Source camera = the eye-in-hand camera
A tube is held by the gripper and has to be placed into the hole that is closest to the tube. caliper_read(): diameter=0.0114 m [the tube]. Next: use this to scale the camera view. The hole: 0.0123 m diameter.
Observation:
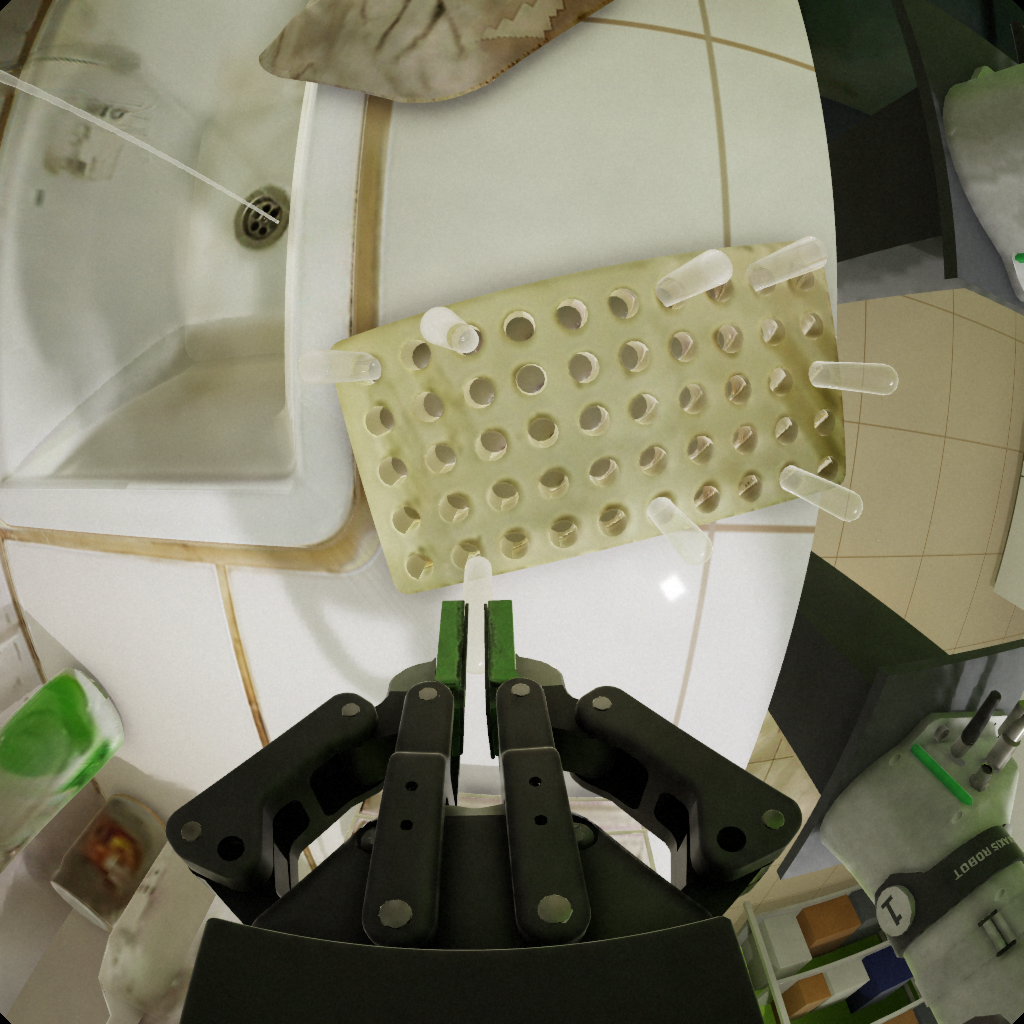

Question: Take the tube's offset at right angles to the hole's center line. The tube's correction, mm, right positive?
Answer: -6.1 mm
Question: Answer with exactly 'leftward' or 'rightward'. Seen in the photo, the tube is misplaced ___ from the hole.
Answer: rightward
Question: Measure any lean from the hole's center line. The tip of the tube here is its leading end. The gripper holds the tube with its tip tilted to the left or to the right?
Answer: The tip is tilted to the left.
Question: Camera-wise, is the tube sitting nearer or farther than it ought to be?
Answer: farther
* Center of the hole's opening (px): (466, 556)
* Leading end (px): (478, 568)
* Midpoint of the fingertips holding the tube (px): (477, 629)
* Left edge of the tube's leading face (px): (465, 565)
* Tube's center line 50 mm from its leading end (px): (476, 628)
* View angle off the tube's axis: 23 deg
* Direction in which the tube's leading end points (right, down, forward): [-0.05, -0.29, 0.96]
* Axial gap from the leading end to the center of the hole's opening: 0.0034 m
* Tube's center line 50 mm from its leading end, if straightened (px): (465, 627)
